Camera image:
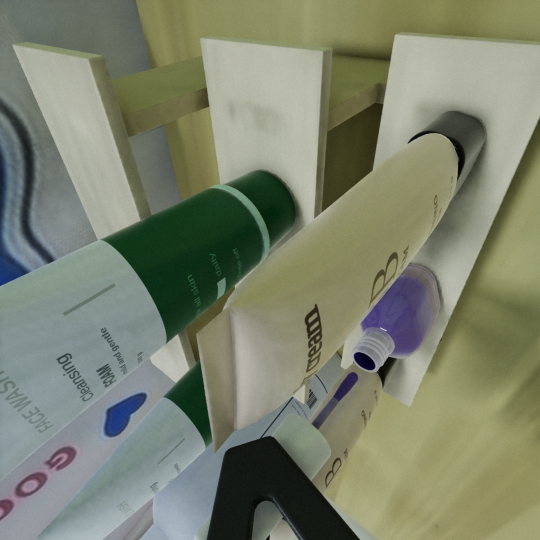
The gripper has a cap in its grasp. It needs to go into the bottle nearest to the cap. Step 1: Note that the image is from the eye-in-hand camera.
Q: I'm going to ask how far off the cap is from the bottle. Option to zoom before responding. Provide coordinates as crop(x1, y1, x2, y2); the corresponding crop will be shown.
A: crop(260, 310, 420, 470)
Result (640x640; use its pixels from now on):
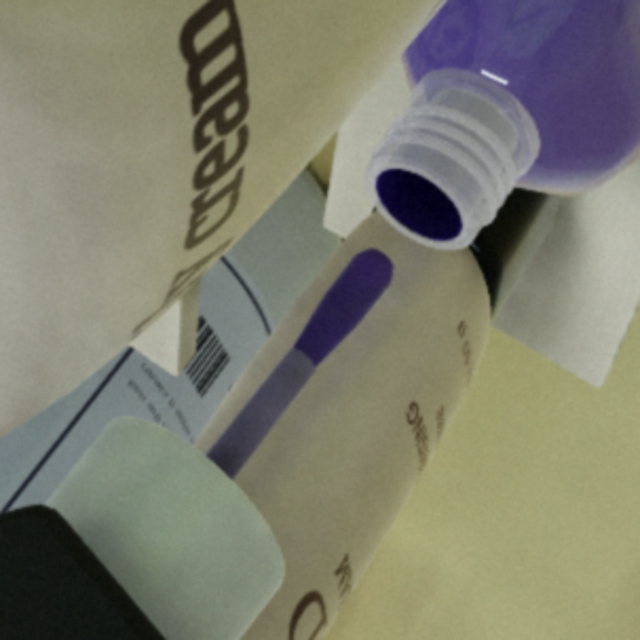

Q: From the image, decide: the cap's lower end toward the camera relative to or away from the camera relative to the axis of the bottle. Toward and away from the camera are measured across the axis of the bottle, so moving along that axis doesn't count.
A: Toward

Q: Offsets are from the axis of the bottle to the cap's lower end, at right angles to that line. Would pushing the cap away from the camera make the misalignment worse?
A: No

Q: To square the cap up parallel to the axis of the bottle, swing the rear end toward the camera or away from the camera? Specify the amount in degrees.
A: Toward, 0.7 degrees

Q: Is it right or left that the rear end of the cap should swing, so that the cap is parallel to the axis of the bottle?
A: Right

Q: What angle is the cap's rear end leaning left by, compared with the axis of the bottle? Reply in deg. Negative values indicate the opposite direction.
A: 2.8
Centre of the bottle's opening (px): (417, 205)
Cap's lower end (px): (379, 260)
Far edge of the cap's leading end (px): (373, 269)
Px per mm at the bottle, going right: 10.8
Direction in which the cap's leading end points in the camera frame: [0.66, -0.52, 0.55]
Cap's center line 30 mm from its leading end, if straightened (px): (191, 534)
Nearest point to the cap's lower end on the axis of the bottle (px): (353, 299)
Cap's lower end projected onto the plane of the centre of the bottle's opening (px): (445, 164)
